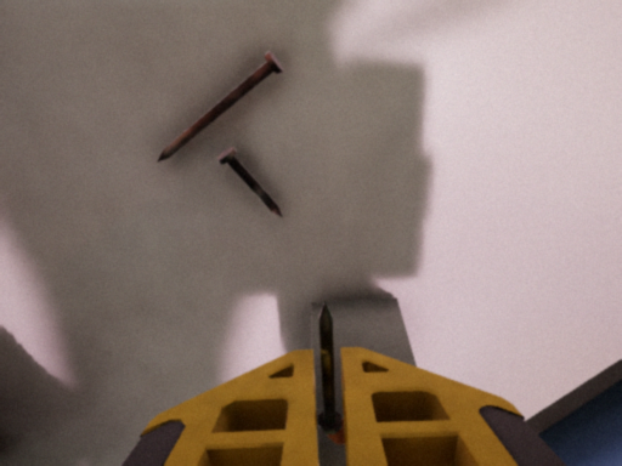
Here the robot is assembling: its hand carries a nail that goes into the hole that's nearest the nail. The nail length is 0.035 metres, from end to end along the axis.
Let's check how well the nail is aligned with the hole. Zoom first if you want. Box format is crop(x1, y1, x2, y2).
crop(240, 276, 430, 466)
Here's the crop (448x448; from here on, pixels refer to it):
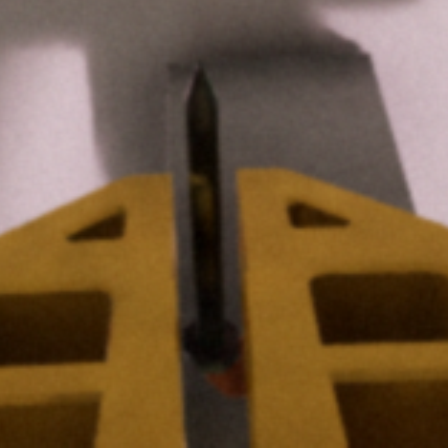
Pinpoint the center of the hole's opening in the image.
(239, 366)
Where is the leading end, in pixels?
(211, 349)
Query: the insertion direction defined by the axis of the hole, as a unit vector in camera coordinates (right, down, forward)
[0.07, 0.86, 0.50]
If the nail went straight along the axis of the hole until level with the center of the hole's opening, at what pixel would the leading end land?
(213, 384)
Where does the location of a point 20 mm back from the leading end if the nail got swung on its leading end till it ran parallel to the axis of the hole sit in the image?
(200, 207)
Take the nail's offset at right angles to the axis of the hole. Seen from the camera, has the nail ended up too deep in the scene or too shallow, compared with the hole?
Too shallow
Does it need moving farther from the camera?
Yes.
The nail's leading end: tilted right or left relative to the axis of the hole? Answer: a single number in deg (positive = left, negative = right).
+1
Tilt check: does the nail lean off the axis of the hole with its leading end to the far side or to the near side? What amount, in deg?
4° to the near side
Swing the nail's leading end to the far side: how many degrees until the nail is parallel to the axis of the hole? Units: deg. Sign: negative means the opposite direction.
+4
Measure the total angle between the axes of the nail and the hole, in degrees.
4
